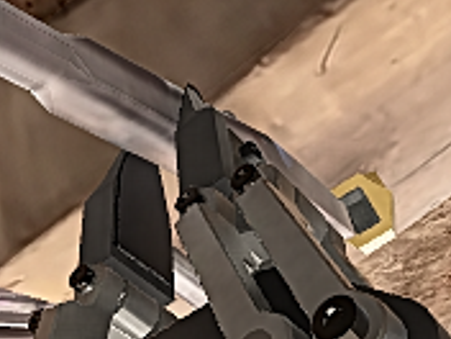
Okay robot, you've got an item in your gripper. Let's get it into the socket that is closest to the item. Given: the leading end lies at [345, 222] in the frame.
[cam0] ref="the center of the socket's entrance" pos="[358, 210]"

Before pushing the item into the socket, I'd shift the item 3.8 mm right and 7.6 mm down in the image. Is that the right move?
No. That move goes the wrong way. Tilt the item's tail end 15° right and 6° down in the image, pivoting on its leading end. Twist it 9° counterclockwise, as seen from its tail end. Shift the item 3.8 mm right and 7.6 mm up in the image. Then push it straight in.
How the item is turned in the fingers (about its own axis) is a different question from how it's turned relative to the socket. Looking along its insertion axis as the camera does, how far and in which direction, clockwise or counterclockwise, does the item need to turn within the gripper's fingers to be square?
It needs to turn 9° counterclockwise in the fingers.
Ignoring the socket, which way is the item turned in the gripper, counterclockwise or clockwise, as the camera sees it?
It's turned clockwise in the gripper.
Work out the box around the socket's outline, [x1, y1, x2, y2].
[339, 188, 378, 232]
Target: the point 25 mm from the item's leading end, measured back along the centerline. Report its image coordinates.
[322, 210]
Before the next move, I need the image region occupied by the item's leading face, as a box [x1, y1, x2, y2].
[334, 204, 356, 241]
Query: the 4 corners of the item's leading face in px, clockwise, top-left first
[334, 209], [346, 204], [356, 236], [345, 241]
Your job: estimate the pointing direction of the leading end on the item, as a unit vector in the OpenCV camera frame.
[0.51, 0.26, 0.82]
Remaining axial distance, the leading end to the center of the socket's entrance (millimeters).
Can't tell exactly when looking along the axis: probably 4 to 35 mm. A look from the side would settle it.
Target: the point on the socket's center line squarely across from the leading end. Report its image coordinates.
[354, 204]
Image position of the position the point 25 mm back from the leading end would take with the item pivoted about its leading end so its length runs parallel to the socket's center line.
[338, 216]
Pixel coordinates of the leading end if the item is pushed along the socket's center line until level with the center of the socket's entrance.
[350, 227]
